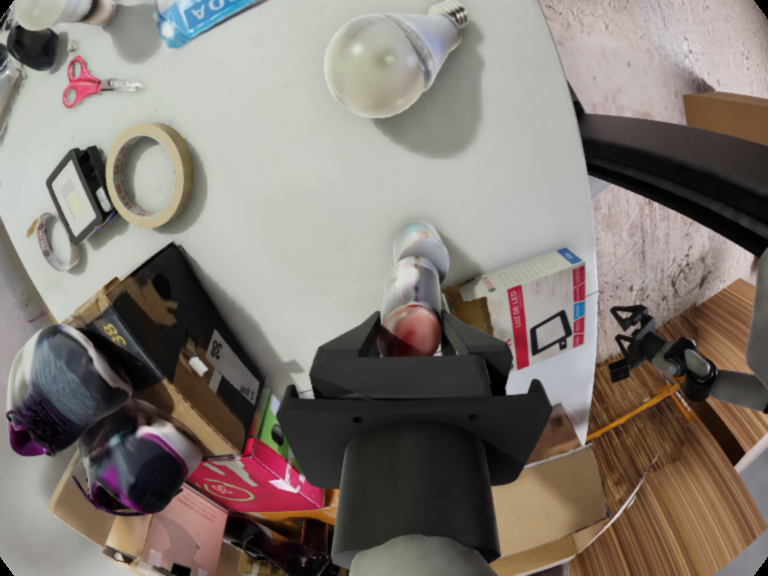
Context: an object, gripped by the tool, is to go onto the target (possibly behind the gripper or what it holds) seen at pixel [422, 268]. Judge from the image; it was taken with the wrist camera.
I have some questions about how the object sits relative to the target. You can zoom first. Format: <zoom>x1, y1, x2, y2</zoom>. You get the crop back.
<zoom>330, 180, 530, 380</zoom>
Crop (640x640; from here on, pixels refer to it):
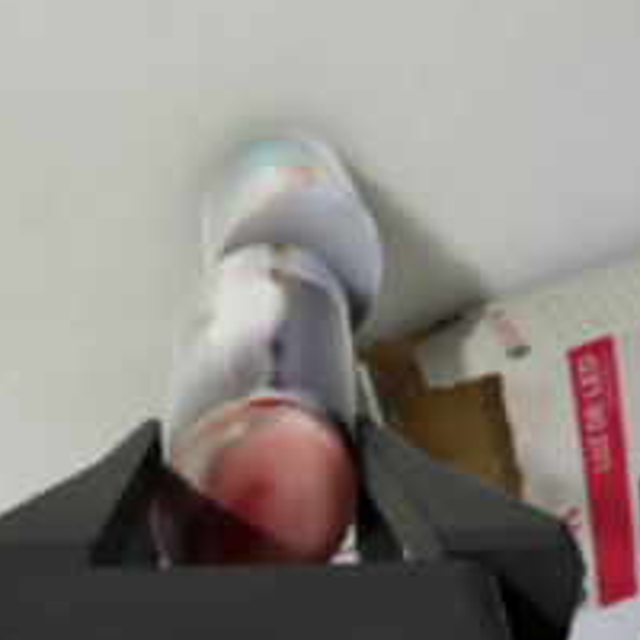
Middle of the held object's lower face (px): (260, 340)
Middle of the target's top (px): (297, 284)
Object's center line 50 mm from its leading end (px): (260, 459)
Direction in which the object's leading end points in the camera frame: [0.07, -0.46, 0.88]
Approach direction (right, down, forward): [-0.03, -0.48, 0.87]
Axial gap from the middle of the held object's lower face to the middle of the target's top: 3.0 mm
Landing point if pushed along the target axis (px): (259, 333)
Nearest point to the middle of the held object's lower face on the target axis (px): (299, 290)
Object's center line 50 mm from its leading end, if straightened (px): (287, 464)
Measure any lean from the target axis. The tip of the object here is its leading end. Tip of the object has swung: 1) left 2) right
2
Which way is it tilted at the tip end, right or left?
right
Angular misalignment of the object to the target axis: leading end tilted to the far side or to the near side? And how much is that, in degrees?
Far side, 3°
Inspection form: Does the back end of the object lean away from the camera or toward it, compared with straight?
The back end leans 3° toward the camera.
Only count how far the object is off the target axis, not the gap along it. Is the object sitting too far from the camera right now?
Yes
